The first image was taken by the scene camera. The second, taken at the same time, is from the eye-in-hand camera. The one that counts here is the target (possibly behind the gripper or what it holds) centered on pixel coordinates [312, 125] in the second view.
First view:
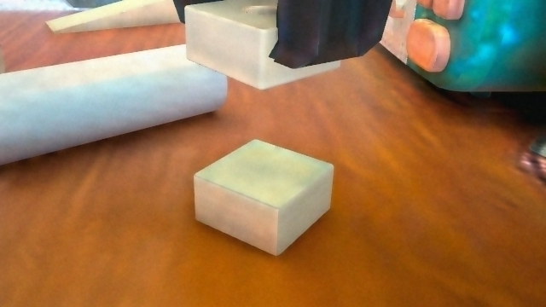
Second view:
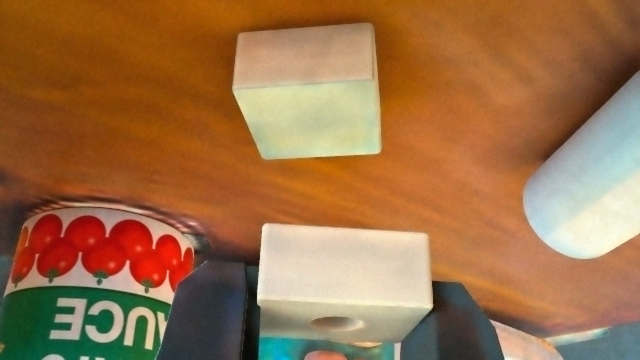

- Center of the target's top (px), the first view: (265, 168)
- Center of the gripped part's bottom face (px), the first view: (262, 63)
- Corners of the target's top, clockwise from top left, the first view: (190, 174), (254, 137), (336, 164), (279, 209)
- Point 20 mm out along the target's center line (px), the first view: (267, 103)
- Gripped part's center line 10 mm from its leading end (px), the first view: (264, 27)
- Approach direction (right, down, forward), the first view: [-0.03, 0.89, 0.46]
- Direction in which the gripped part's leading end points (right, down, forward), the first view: [-0.04, 0.89, 0.46]
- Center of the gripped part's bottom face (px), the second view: (338, 254)
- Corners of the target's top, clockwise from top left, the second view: (229, 89), (375, 79), (382, 155), (261, 161)
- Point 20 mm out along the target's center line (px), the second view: (310, 206)
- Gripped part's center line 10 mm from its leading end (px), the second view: (337, 301)
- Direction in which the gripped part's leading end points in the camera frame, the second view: [0.03, -0.89, 0.46]
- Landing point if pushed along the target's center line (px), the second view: (338, 135)
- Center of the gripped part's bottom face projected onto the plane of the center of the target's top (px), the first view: (260, 157)

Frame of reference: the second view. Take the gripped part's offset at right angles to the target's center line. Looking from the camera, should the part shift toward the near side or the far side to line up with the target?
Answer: Near side

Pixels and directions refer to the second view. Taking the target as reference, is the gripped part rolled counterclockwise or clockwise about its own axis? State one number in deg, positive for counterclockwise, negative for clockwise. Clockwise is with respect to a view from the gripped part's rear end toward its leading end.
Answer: -12

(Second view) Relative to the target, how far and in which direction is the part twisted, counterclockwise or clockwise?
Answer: It's twisted 12° clockwise.

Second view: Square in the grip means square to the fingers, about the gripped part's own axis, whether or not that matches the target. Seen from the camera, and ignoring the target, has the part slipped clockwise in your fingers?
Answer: No

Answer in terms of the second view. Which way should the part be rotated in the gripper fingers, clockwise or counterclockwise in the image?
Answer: Clockwise

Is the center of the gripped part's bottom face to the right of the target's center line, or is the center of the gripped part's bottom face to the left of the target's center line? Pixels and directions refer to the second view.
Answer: Right

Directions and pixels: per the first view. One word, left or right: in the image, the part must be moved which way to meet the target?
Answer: right
